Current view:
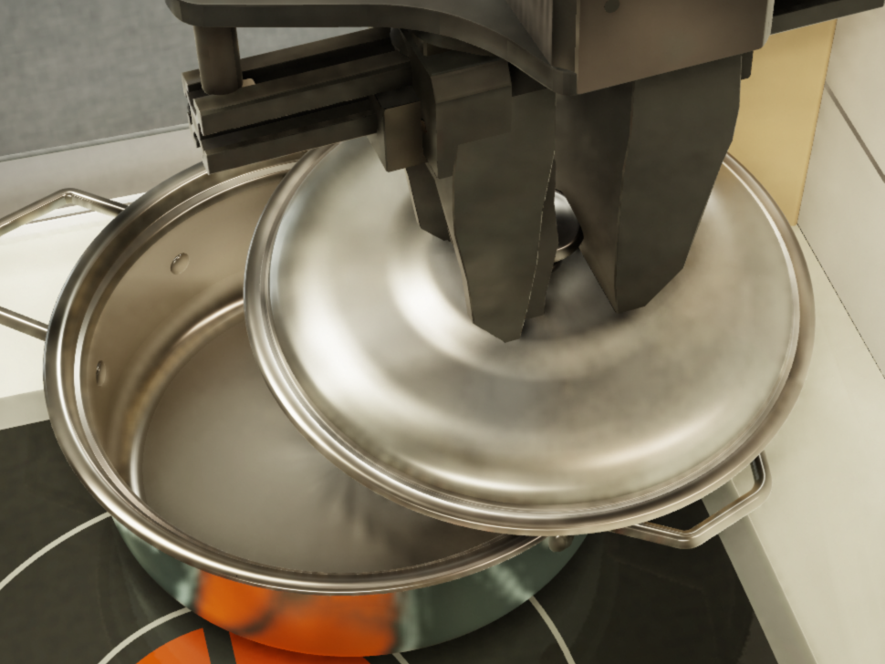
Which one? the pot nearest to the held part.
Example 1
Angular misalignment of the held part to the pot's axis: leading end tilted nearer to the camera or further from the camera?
Further

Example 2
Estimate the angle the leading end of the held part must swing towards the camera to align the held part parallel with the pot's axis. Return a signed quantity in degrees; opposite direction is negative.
+5.0

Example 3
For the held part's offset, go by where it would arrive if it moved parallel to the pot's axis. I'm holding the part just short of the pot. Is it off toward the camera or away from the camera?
It's off away from the camera.

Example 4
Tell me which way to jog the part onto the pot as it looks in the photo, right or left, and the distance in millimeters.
Left, 29 millimeters
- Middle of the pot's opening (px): (351, 333)
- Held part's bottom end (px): (529, 290)
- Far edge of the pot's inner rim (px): (358, 137)
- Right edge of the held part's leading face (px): (812, 296)
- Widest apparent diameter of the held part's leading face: 572 px
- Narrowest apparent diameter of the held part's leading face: 450 px
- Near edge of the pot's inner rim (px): (342, 573)
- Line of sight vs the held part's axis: 38.0°
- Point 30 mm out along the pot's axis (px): (343, 201)
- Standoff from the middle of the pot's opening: 9 mm
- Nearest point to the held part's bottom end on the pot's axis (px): (349, 297)
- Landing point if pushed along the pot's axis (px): (527, 326)
